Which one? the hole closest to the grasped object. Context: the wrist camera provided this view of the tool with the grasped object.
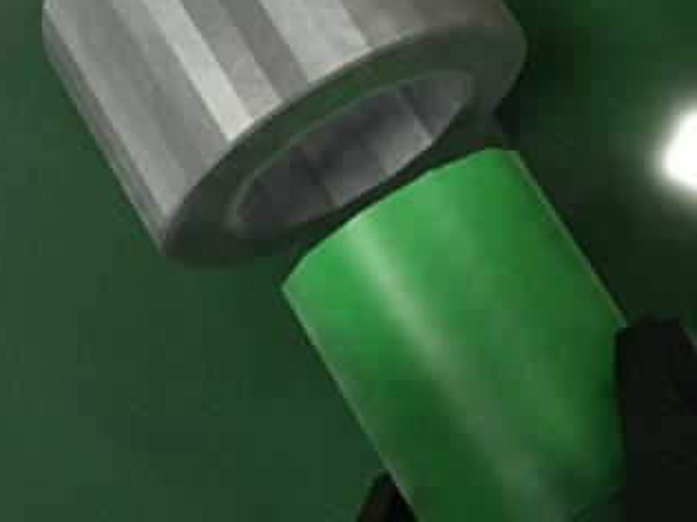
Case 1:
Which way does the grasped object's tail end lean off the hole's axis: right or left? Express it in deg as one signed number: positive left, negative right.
0.3
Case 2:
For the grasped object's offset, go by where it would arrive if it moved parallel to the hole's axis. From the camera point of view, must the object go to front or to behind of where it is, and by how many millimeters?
To behind, 4.6 mm
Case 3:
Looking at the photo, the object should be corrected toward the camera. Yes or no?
No
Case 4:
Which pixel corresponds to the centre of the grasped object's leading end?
[400, 224]
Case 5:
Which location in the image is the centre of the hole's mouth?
[353, 159]
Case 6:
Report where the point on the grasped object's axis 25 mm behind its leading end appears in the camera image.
[475, 346]
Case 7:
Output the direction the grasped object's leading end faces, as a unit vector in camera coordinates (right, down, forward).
[-0.52, -0.84, 0.13]
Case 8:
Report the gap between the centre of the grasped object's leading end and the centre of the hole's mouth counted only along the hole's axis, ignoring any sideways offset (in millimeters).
16.1
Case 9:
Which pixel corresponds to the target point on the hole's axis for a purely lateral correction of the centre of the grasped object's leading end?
[399, 232]
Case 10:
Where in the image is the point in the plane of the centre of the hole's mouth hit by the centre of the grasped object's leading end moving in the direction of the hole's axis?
[353, 149]
